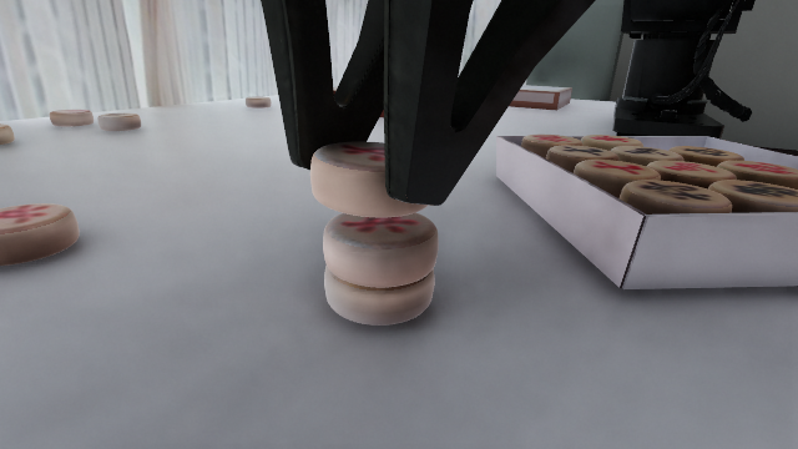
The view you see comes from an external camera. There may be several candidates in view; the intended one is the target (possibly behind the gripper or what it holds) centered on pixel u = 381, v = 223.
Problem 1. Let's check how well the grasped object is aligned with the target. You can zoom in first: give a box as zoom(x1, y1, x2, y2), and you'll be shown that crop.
zoom(280, 70, 500, 290)
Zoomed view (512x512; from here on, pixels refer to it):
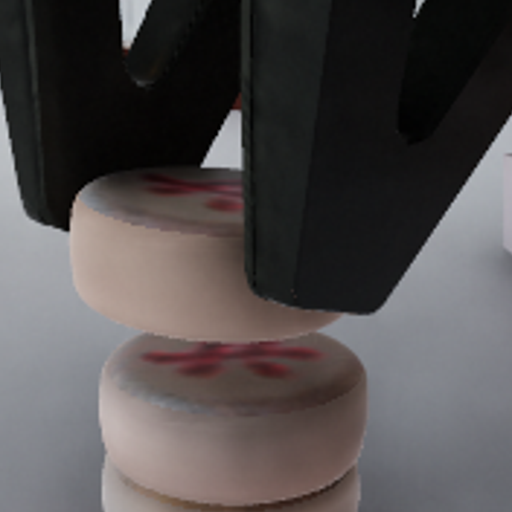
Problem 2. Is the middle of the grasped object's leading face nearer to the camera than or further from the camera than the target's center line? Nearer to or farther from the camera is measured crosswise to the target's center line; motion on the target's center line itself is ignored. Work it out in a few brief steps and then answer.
Leading end at (215, 297), target at (235, 356)
Gap along the axis ≈ 6.7 mm
Pushed straight on, it lands at (215, 362)
Its miss has a component of 6.6 px nearer to the camera
Scale that way ≈ 3.84 px/mm
Offset = 6.6 / 3.84 = 1.7 mm
Answer: Nearer
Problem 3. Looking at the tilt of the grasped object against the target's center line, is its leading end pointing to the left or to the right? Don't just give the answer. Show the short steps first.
Leading end at (215, 297)
10 mm back along its center line: (221, 193)
If it were straight, that would be at (215, 192)
The difference has a component of 5.1 px to the right
At about 11.11 px/mm, that's 5.1 / 11.11 = 0.5 mm
Its rear end leans asin(0.5 / 10) = 3° that way, so its leading end points to the left
Answer: Left
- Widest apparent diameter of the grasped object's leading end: 278 px
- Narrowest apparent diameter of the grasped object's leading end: 92 px
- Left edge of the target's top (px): (103, 355)
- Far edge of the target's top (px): (234, 313)
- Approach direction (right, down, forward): [-0.03, 0.93, 0.37]
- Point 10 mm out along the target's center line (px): (236, 258)
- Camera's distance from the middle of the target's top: 9.6 cm
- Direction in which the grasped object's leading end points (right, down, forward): [-0.07, 0.92, 0.38]
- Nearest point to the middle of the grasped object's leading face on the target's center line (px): (236, 291)
